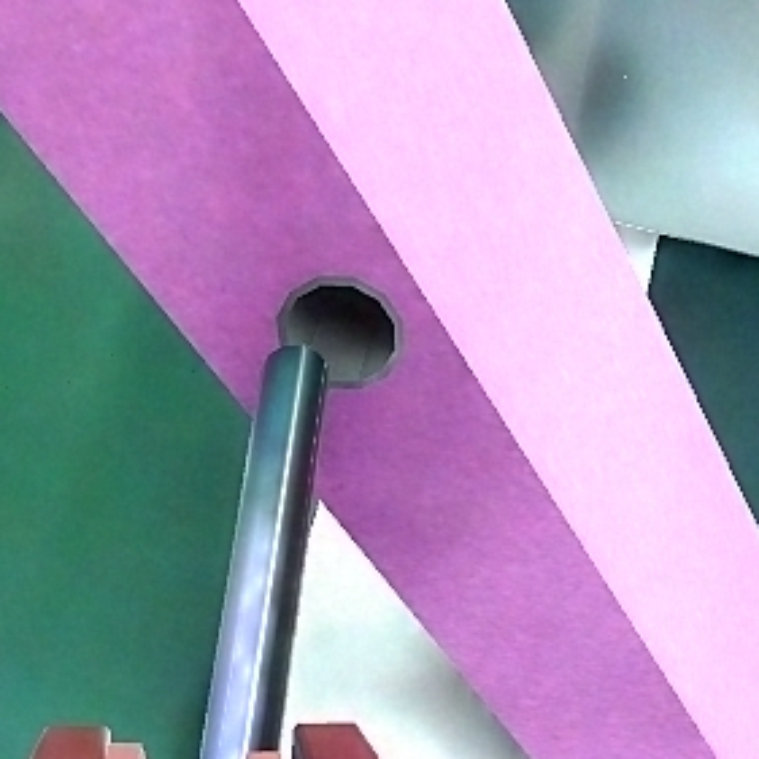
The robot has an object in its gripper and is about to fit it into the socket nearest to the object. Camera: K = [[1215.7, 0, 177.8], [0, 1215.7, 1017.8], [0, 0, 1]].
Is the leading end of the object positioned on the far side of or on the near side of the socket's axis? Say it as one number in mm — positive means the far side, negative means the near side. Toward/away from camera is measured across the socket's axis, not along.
1.9
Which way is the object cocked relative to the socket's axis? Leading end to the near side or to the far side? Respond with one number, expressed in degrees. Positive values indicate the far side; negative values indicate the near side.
1
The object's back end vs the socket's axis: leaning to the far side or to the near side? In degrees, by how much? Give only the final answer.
1° to the near side
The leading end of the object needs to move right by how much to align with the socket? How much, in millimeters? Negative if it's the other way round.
2.7
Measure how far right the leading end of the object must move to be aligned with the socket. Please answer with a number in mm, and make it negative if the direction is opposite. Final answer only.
2.7
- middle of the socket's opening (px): [340, 335]
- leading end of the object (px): [296, 363]
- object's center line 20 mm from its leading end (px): [268, 560]
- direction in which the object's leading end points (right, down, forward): [0.14, -0.93, 0.33]
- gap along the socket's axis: 2.2 mm
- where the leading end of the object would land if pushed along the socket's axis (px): [302, 343]
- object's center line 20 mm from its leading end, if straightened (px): [238, 556]
